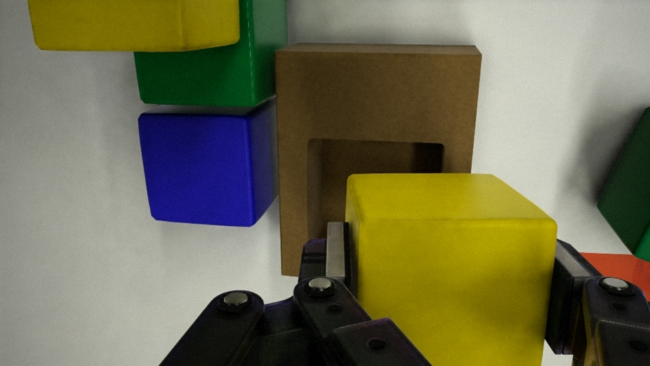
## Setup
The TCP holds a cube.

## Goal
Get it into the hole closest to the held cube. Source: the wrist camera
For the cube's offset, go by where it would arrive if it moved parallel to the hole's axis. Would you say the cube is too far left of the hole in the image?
No
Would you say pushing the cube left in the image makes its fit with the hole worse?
No
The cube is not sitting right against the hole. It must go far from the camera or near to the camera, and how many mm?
Far from the camera, by 3.5 mm.
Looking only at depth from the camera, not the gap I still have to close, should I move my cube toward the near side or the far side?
Toward the far side.
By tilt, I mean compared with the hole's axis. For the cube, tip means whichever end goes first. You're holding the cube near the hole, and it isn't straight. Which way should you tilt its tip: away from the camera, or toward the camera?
toward
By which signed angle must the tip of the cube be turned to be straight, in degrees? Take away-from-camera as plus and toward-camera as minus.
-6°
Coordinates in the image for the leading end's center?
[416, 241]
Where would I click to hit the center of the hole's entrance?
[372, 204]
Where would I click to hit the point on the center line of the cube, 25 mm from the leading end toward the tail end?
[430, 271]
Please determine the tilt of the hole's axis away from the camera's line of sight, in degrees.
22
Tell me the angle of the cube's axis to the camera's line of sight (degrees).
23
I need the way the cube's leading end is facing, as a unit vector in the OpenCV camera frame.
[0.01, -0.26, 0.97]
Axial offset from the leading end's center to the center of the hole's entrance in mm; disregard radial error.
33.2 mm
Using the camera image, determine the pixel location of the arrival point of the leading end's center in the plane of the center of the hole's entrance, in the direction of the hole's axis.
[420, 206]
